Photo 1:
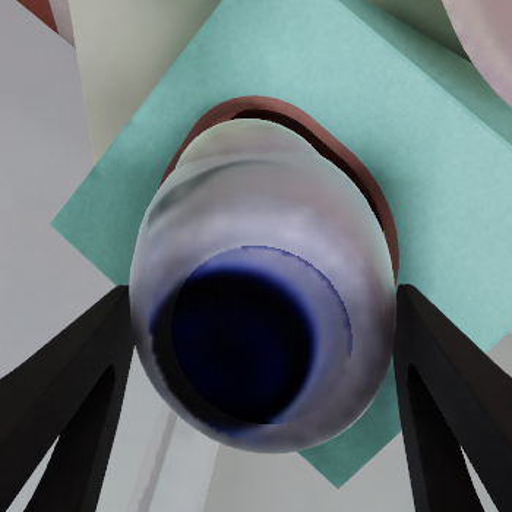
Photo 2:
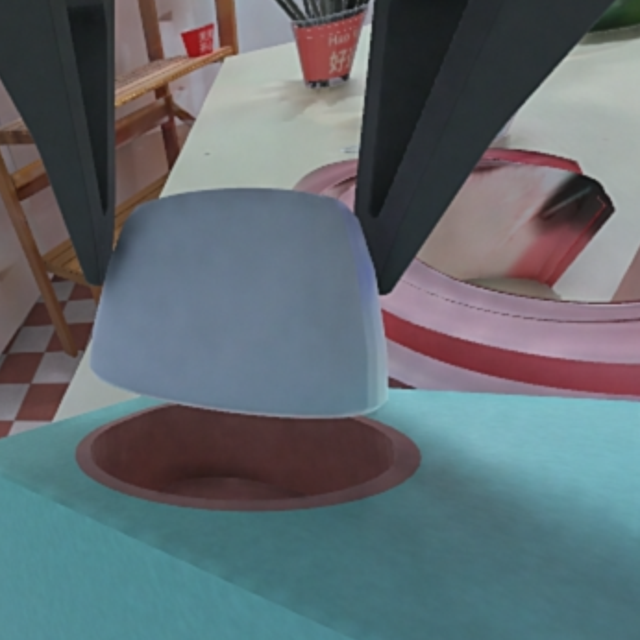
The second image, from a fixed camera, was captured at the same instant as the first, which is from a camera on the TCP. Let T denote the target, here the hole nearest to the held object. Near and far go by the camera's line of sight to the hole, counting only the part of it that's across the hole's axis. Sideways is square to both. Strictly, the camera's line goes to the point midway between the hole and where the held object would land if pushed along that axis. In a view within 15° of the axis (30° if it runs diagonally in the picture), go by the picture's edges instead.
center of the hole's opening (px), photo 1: [272, 234]
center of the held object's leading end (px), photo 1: [266, 250]
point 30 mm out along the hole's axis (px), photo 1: [249, 275]
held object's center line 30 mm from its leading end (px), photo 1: [263, 302]
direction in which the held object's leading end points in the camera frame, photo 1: [0.01, -0.11, 0.99]
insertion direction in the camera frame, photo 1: [0.18, -0.11, 0.98]
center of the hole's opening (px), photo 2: [226, 433]
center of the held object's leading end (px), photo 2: [222, 379]
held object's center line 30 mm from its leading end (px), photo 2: [229, 251]
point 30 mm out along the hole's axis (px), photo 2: [210, 306]
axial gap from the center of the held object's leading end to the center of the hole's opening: 12.7 mm
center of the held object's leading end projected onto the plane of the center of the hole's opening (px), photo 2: [228, 434]
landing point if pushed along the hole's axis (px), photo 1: [274, 235]
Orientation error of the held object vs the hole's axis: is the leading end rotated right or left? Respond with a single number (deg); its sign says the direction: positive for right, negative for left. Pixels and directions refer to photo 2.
-9.8
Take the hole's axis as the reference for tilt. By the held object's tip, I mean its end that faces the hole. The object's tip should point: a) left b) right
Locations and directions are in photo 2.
b
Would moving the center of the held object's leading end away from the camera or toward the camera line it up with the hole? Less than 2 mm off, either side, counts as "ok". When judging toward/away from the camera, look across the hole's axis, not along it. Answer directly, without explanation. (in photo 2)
ok
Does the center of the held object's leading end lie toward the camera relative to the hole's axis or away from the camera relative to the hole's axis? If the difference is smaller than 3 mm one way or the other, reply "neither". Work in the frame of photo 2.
neither
